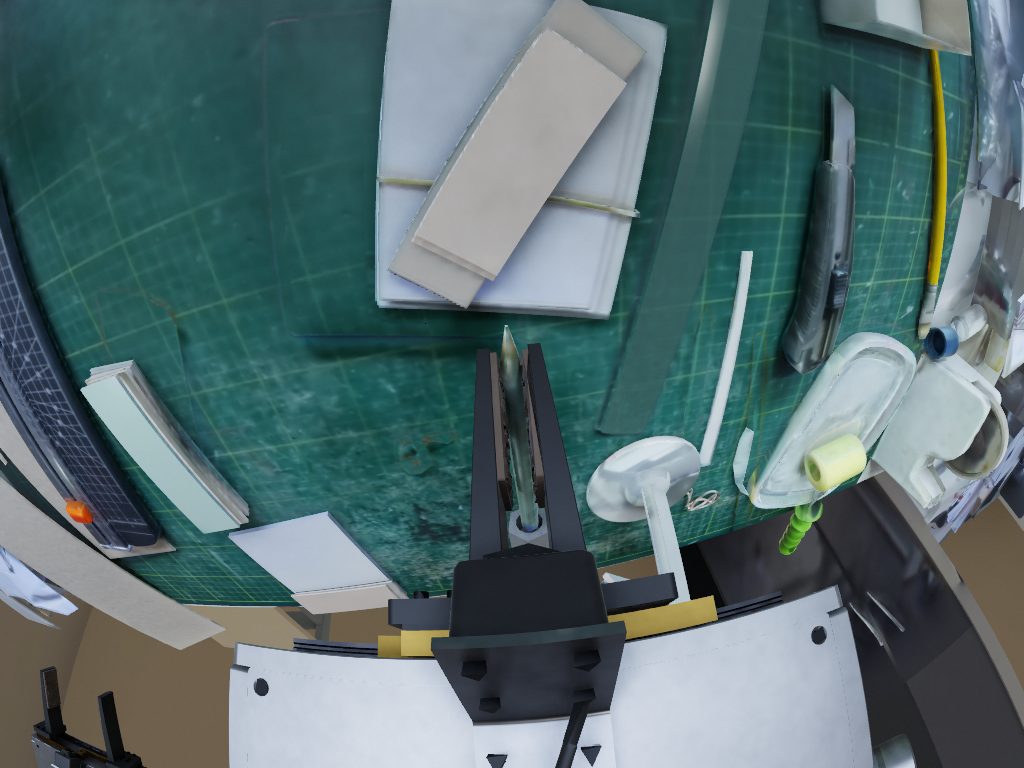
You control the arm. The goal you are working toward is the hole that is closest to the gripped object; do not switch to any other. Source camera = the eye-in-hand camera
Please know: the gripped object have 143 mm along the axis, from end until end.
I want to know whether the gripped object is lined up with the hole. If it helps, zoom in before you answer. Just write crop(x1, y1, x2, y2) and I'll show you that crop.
crop(470, 450, 570, 550)
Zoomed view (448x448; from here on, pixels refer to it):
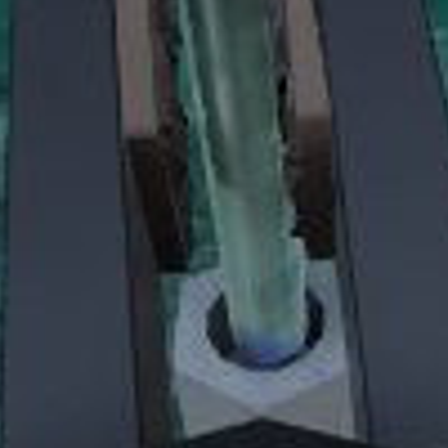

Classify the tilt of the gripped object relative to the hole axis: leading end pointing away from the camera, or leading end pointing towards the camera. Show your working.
Leading end at (270, 332)
50 mm back along its center line: (245, 136)
If it were straight, that would be at (234, 67)
The difference has a component of 65.1 px towards the camera
At about 7.0 px/mm, that's 65.1 / 7.0 = 9.3 mm
Its rear end leans asin(9.3 / 50) = 11° that way, so its leading end points away from the camera
Answer: Away

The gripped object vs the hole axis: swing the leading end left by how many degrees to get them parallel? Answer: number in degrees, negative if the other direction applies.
0

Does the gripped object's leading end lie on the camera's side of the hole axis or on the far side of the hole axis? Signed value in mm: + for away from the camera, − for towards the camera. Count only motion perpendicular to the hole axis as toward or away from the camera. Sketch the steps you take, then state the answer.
Leading end at (270, 332), hole at (265, 322)
Gap along the axis ≈ 1.2 mm
Pushed straight in, it lands at (270, 337)
Its miss has a component of 15.8 px towards the camera
Scale that way ≈ 6.37 px/mm
Offset = 15.8 / 6.37 = 2.5 mm
Answer: -2.5

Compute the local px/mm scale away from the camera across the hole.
6.3
